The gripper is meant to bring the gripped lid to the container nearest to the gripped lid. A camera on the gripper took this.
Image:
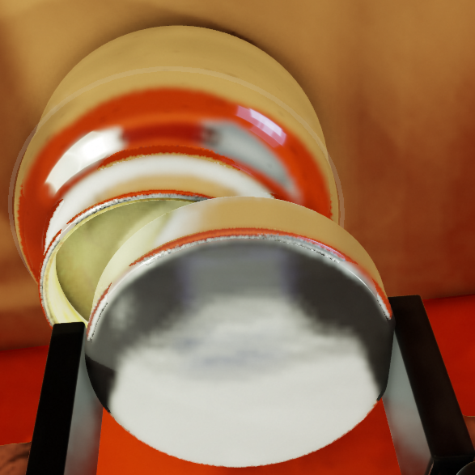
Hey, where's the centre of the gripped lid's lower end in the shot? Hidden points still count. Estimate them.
(236, 328)

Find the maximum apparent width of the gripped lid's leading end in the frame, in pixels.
293 px

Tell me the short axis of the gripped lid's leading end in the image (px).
233 px

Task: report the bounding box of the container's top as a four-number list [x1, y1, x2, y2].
[36, 191, 302, 391]

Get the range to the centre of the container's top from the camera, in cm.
13.7 cm

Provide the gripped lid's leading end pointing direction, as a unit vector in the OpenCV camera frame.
[0.04, -0.63, 0.78]

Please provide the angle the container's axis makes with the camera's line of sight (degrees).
42.1°

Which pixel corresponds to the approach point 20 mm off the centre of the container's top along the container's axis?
(163, 373)

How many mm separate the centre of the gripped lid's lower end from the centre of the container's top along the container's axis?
4.3 mm

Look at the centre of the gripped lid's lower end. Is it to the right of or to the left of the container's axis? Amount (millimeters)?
right, 15.1 mm

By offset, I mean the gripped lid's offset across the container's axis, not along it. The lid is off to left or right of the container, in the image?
Right

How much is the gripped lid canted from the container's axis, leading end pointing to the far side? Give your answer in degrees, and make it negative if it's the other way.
6.3

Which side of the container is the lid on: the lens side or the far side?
the far side
